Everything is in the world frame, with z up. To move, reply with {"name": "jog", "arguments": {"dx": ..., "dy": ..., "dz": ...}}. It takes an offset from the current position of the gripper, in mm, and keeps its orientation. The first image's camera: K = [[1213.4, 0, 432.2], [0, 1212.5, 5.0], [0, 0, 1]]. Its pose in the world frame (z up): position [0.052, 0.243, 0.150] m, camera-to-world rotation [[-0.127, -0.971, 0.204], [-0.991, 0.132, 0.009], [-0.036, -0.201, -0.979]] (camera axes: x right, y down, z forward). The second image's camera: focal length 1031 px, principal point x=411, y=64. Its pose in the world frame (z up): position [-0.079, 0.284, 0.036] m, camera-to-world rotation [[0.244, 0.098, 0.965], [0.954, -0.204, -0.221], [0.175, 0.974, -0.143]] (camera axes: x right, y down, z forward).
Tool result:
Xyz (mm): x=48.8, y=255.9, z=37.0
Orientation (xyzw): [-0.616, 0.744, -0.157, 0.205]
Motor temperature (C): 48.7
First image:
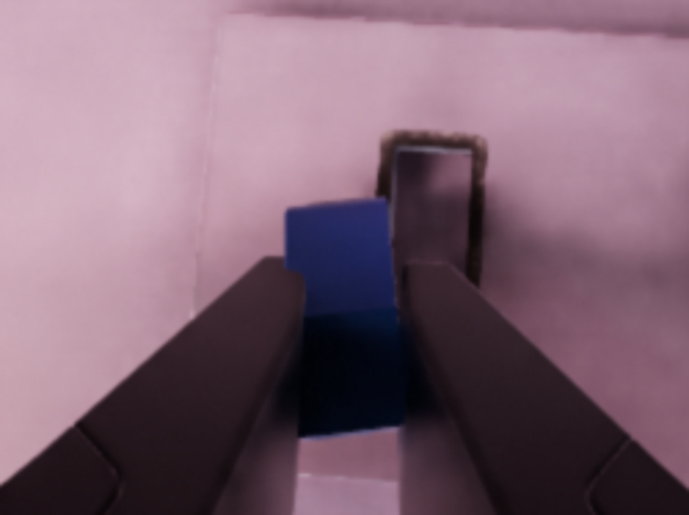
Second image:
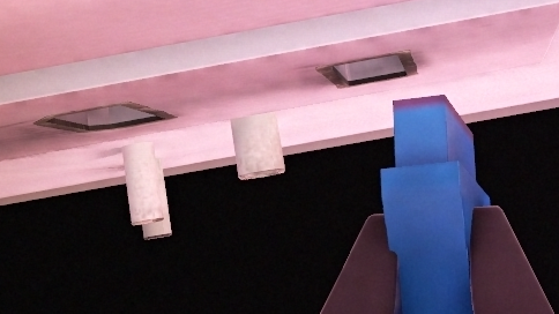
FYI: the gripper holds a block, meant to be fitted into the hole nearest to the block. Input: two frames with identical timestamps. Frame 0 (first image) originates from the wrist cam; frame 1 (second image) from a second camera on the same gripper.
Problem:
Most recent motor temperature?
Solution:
48.7 C
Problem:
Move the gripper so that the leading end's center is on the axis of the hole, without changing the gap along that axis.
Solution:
{"name": "jog", "arguments": {"dx": 3.8, "dy": -8.3, "dz": 0.0}}
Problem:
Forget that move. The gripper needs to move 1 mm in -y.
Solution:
{"name": "jog", "arguments": {"dx": 0.0, "dy": -1.0, "dz": 0.0}}
